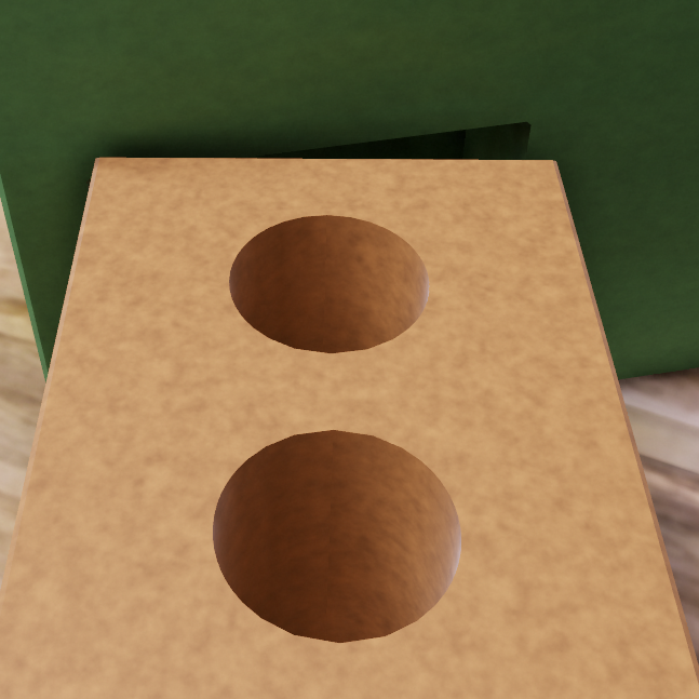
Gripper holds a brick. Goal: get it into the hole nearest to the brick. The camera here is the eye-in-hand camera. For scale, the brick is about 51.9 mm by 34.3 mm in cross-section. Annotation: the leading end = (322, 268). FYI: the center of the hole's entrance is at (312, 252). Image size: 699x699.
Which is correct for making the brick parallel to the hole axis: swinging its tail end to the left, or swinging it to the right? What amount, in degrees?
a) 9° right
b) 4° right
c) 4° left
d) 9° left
a
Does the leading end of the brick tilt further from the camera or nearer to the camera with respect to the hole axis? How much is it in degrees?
7° further
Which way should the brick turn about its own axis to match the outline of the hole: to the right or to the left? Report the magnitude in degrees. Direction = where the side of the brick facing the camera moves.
1° left
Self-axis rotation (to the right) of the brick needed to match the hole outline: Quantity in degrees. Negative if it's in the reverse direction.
-1
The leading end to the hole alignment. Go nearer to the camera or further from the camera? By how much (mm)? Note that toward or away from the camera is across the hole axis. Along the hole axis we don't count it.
6.0 mm further
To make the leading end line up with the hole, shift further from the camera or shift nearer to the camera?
further
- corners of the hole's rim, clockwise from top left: (85, 177), (531, 121), (499, 314), (119, 368)
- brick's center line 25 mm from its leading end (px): (326, 431)
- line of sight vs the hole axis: 49°
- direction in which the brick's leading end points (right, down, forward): [0.02, -0.60, 0.80]
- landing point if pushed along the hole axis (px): (309, 220)
